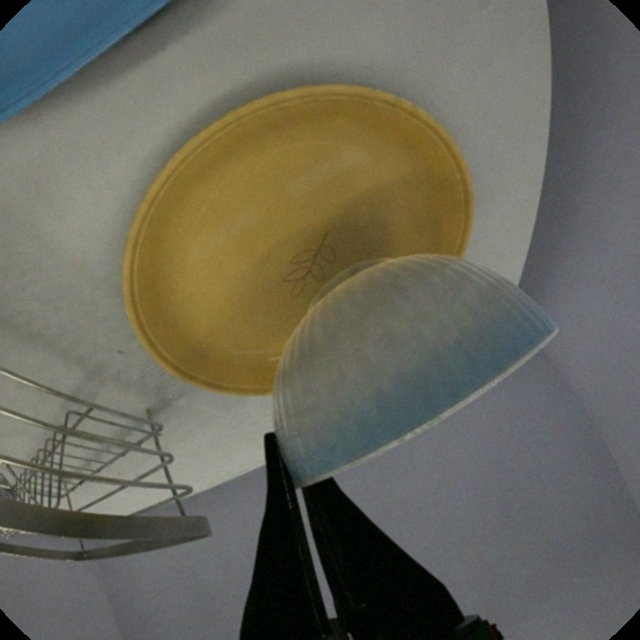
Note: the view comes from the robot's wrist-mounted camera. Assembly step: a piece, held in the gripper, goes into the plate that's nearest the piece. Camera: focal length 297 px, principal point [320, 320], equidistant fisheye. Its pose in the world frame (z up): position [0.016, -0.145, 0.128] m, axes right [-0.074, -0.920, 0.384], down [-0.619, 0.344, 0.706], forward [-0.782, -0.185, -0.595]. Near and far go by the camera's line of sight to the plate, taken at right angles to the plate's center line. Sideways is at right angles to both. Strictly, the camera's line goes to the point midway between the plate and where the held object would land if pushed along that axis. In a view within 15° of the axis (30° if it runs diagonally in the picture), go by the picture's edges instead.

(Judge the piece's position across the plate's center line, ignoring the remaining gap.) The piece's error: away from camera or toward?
Toward the camera.

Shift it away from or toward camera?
Away

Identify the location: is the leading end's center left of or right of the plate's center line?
right

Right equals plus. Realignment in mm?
-10.3 mm

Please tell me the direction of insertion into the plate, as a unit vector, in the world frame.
[0.00, 0.00, -1.00]

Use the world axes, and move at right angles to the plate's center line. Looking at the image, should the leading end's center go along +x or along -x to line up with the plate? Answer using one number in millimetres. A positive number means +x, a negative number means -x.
-10.8

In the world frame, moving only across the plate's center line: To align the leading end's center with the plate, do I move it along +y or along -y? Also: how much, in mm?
6.9 mm +y

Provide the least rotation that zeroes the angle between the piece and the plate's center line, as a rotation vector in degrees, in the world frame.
[-2, 10, 0]

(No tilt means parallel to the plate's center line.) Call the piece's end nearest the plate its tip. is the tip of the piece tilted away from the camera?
no

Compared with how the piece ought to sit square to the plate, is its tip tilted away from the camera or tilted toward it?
Toward it

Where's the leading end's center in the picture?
[356, 295]

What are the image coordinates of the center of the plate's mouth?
[327, 290]

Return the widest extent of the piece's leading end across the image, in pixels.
109

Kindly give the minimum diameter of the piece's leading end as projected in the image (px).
50

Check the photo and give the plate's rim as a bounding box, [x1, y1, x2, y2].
[129, 95, 469, 393]

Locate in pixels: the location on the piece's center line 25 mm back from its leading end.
[384, 340]

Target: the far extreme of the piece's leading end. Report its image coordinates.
[366, 313]

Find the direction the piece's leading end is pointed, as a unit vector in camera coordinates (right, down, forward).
[-0.42, -0.79, 0.44]

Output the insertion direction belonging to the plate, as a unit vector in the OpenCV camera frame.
[-0.38, -0.71, 0.60]

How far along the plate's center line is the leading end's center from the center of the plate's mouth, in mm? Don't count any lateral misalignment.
18.2 mm

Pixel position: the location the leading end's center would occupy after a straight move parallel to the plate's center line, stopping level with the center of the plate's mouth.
[339, 271]

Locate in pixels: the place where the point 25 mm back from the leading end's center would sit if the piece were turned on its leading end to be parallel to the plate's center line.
[383, 335]

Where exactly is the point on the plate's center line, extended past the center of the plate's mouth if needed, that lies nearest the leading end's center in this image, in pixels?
[342, 315]
